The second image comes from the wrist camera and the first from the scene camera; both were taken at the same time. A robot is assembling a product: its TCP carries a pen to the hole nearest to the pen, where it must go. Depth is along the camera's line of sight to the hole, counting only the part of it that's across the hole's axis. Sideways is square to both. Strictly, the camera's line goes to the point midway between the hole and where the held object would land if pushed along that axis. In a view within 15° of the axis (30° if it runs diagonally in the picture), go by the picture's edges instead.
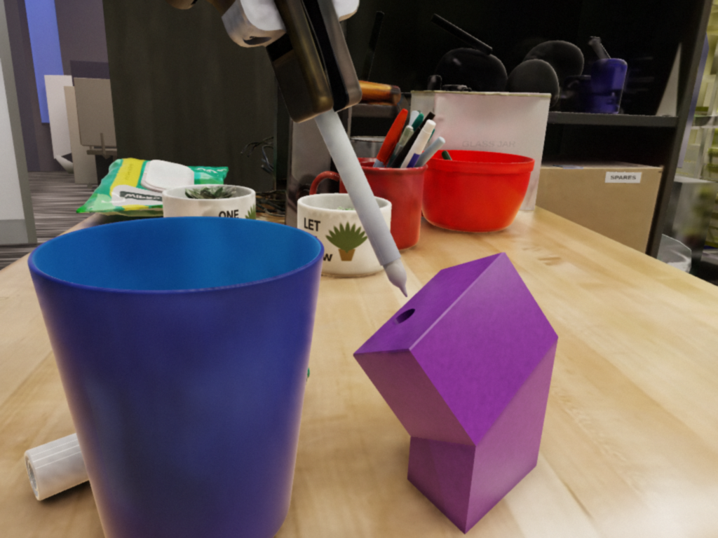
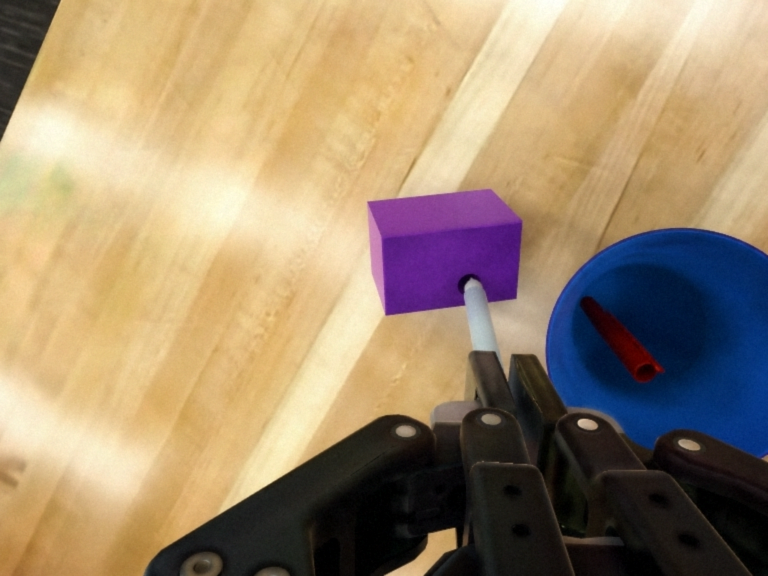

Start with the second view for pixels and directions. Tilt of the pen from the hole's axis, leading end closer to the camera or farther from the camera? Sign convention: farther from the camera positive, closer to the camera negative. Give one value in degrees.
+6

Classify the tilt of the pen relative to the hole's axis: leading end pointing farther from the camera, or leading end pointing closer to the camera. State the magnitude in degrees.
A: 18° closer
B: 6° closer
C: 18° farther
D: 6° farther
D

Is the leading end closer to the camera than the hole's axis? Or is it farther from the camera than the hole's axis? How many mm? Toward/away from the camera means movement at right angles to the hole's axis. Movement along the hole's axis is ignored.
Closer, 7 mm

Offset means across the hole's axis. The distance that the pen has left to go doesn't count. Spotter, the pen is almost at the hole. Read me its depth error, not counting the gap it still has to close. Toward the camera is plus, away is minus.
+7 mm

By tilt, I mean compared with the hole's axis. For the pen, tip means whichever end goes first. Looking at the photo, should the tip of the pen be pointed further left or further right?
It should be pointed further left.
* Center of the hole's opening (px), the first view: (403, 316)
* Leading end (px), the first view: (406, 296)
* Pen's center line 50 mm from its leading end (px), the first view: (349, 168)
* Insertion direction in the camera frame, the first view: [0.56, 0.81, 0.16]
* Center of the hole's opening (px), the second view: (469, 284)
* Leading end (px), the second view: (471, 278)
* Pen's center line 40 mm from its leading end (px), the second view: (482, 334)
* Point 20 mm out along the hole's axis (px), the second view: (484, 309)
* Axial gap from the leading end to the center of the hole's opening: 7 mm
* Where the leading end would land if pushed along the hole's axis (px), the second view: (466, 270)
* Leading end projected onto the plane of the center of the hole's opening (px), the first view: (417, 312)
